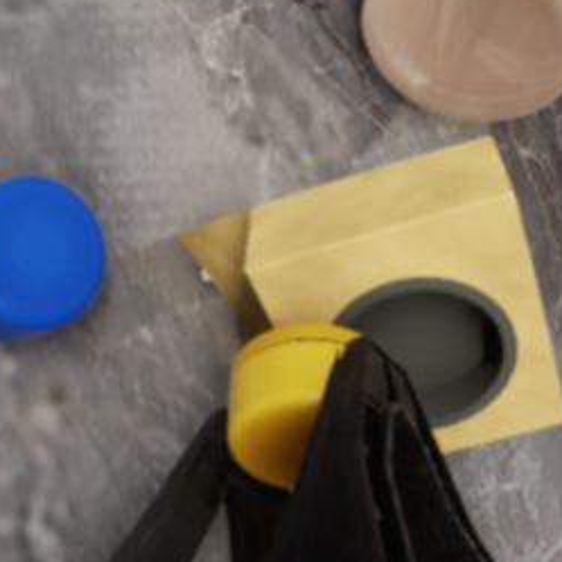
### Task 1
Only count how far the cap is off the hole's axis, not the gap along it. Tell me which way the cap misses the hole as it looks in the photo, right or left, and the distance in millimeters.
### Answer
Left, 20.7 millimeters
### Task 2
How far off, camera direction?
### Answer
3.9 mm too close to the camera.
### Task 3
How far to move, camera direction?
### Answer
3.9 mm away from the camera.
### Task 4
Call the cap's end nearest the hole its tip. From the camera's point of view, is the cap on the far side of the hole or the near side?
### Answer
The near side
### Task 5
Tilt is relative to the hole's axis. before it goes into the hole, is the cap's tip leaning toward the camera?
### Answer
yes
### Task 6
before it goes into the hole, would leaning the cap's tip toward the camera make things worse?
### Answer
yes
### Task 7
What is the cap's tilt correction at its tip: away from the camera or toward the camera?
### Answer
The tip needs 10° away from the camera.
